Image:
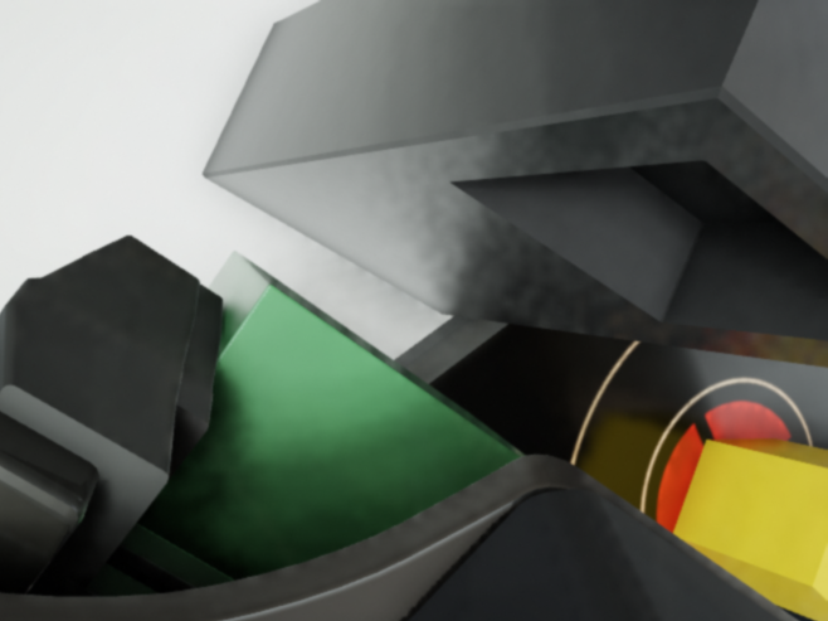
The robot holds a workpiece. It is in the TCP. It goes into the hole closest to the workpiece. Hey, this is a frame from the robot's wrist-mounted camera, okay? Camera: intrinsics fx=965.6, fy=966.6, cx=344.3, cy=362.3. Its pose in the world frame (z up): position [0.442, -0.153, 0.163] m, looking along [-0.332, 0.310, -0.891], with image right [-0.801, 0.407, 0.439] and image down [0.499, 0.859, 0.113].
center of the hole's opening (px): (677, 261)
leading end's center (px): (391, 361)
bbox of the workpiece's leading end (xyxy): [233, 249, 593, 506]
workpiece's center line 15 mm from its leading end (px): (312, 474)
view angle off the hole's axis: 72°
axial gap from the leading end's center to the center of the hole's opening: 24 mm
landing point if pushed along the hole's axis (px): (481, 160)
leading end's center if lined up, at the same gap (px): (593, 457)
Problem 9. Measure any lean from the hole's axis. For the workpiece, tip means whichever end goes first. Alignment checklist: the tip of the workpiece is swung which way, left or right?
right
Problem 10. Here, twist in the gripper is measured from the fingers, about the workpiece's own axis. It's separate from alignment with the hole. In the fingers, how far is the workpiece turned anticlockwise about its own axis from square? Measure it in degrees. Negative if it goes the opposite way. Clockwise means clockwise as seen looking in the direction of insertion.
0
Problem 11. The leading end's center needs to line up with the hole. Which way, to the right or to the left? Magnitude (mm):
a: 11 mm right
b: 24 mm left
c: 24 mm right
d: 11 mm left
c
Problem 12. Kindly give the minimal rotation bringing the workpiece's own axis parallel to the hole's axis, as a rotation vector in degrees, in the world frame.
[7, -9, 6]
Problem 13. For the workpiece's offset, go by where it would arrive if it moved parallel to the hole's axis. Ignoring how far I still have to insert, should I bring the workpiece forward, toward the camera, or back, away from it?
I should bring it back.
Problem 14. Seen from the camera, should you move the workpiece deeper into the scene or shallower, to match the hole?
Deeper
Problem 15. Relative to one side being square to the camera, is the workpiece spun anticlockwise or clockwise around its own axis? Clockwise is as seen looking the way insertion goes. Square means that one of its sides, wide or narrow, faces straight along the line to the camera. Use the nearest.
clockwise
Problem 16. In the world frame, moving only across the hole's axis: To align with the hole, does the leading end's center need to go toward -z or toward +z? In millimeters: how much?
8 mm +z
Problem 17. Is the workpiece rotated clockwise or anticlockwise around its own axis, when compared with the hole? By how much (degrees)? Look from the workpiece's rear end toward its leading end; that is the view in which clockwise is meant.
12° anticlockwise
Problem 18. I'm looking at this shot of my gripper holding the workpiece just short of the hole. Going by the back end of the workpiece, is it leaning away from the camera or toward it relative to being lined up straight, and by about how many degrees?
Away from the camera, 6°
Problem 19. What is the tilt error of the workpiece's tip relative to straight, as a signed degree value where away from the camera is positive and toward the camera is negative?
-6°
